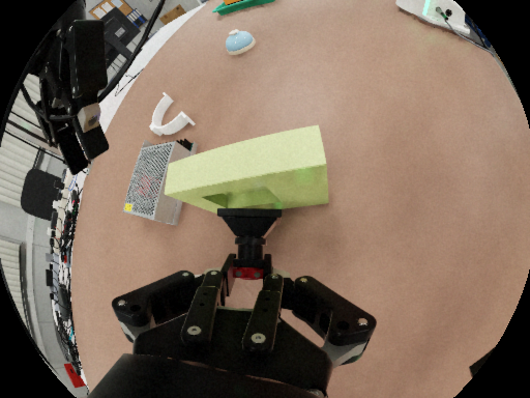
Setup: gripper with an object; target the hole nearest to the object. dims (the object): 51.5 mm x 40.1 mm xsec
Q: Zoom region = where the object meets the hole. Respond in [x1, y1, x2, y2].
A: [190, 120, 350, 280]
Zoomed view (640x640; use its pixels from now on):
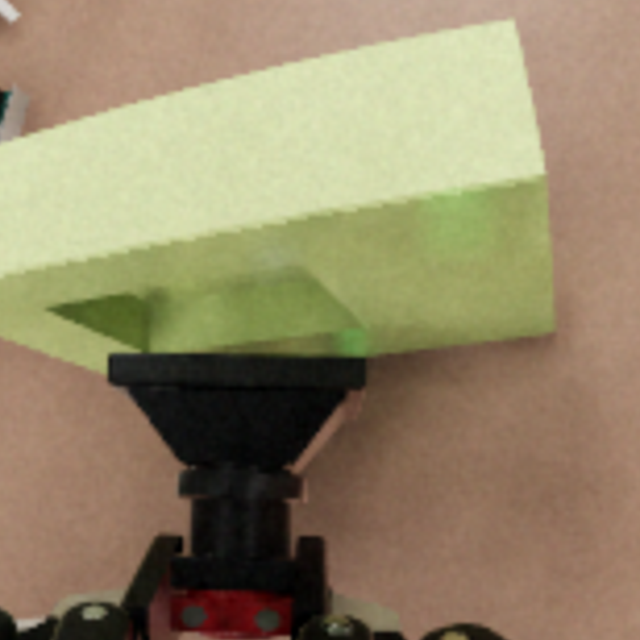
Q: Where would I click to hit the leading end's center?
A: (244, 374)
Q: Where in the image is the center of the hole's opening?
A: (210, 318)
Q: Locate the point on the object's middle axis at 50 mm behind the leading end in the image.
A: (237, 603)
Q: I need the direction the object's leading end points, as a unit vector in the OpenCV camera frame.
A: [0.02, -0.96, 0.29]
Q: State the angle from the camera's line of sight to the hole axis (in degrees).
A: 74 degrees
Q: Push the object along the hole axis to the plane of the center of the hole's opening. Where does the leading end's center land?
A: (243, 329)
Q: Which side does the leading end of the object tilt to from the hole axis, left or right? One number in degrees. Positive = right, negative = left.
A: +3
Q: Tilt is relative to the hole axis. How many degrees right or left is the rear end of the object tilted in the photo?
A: 3° left.
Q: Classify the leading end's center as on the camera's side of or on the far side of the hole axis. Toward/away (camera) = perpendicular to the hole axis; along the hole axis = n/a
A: Far side
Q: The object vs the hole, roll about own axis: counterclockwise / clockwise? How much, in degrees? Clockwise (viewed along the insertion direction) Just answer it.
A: Clockwise, 17 degrees
